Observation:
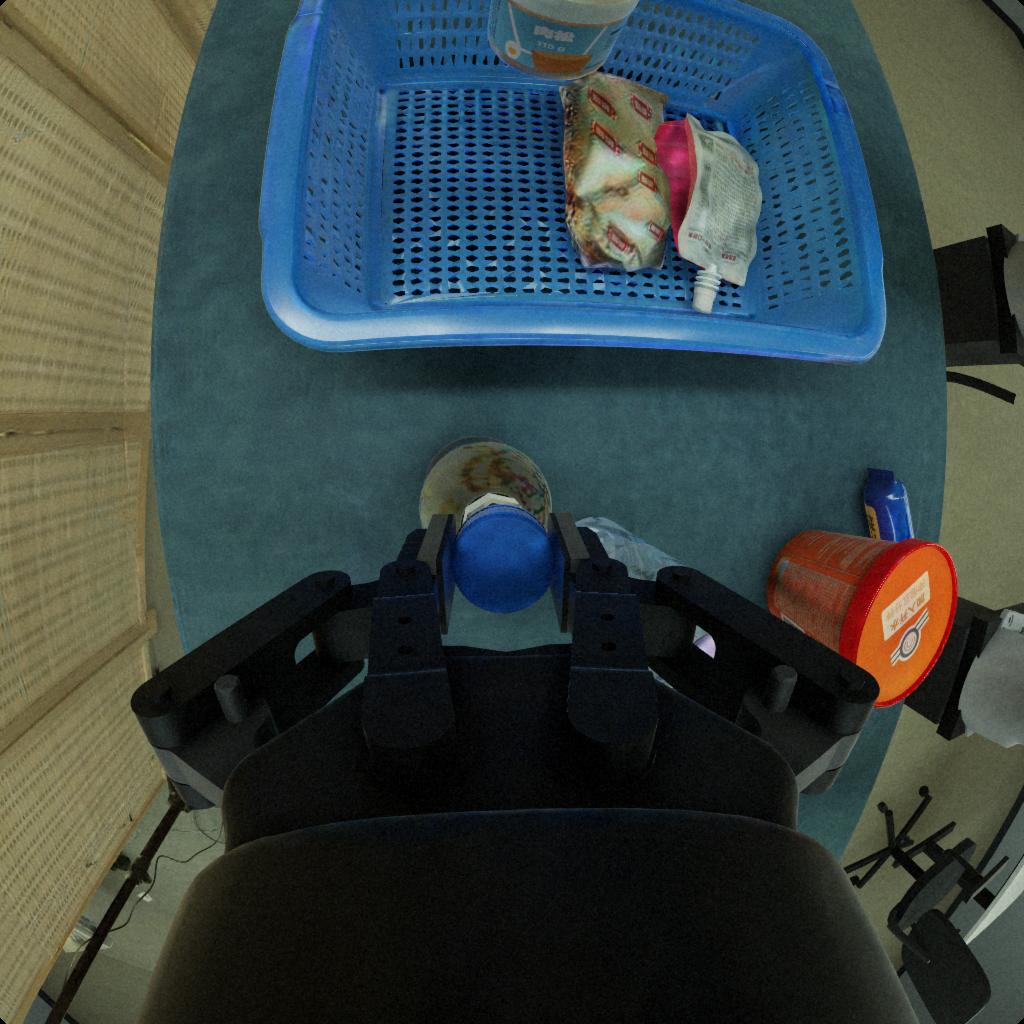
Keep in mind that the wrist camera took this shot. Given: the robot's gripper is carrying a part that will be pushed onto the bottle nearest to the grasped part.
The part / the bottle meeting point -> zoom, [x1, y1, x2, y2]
[380, 450, 550, 620]
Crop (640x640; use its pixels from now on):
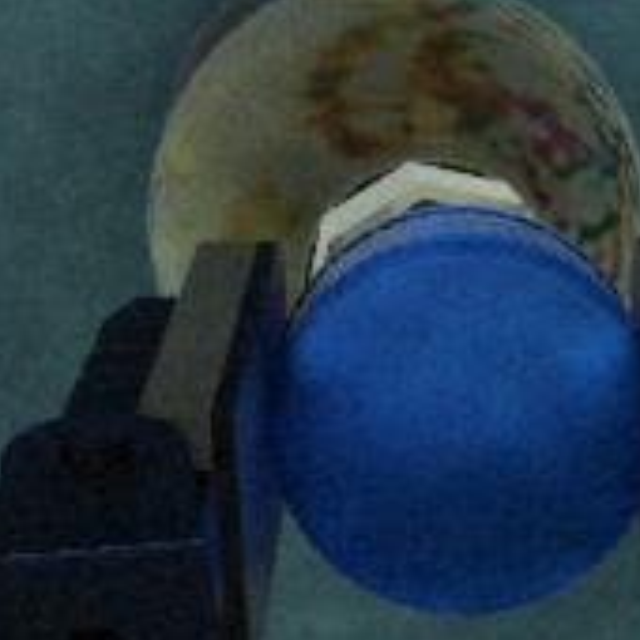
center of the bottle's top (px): x=443, y=319
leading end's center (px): x=459, y=385
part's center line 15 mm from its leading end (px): x=464, y=424
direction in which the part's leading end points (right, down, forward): [-0.04, -0.12, 0.99]
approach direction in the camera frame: [-0.12, -0.16, 0.98]

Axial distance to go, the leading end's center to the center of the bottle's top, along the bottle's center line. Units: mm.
Hard to tell from nearly end-on: roughly 8 to 26 mm. A look from the side would help.
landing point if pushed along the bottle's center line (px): x=444, y=350

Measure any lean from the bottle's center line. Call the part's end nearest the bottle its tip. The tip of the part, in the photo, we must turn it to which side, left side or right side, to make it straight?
left

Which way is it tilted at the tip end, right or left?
right

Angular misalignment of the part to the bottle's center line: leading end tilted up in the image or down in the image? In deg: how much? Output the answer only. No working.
down, 3 degrees

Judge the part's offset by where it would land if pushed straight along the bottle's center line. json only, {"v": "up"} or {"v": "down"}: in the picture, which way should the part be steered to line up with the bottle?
{"v": "up"}

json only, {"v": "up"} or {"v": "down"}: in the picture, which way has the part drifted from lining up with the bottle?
{"v": "down"}
